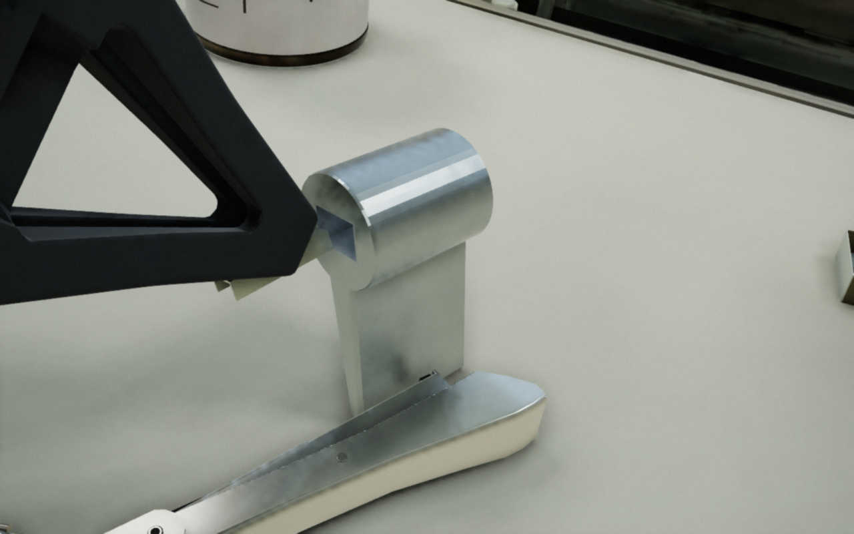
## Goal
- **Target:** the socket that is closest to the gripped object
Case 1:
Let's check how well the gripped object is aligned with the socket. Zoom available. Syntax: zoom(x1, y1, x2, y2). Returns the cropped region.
zoom(170, 130, 410, 370)
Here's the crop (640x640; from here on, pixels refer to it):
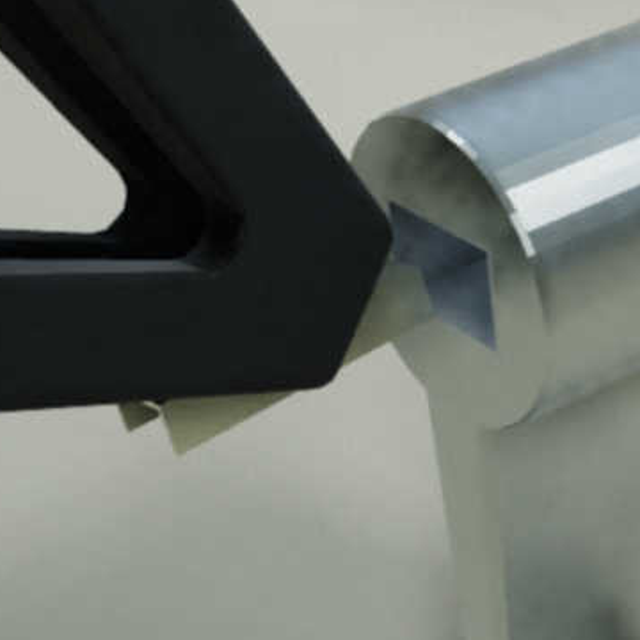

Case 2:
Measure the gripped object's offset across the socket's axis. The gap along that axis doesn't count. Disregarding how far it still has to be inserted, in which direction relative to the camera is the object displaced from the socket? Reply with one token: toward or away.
away

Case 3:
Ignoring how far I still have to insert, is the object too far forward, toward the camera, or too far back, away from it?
It's too far back.

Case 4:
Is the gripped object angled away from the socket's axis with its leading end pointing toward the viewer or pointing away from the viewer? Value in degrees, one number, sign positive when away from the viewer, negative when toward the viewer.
-2

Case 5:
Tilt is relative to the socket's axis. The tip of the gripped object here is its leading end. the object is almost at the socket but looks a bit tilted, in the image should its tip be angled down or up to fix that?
its tip should be angled down.

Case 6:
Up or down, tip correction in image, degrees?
Down 5°

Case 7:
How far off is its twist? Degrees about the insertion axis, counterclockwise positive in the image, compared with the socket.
+11

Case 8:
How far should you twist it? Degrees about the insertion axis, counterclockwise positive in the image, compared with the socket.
-11
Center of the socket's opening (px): (441, 274)
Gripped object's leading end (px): (398, 283)
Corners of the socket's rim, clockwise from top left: (388, 199), (486, 251), (496, 350), (399, 295)
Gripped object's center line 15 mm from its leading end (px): (249, 362)
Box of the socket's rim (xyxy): [388, 199, 496, 350]
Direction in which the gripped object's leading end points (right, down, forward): [0.73, -0.44, 0.52]
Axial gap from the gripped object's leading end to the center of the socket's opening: 2 mm
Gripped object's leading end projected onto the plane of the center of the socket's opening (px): (414, 276)
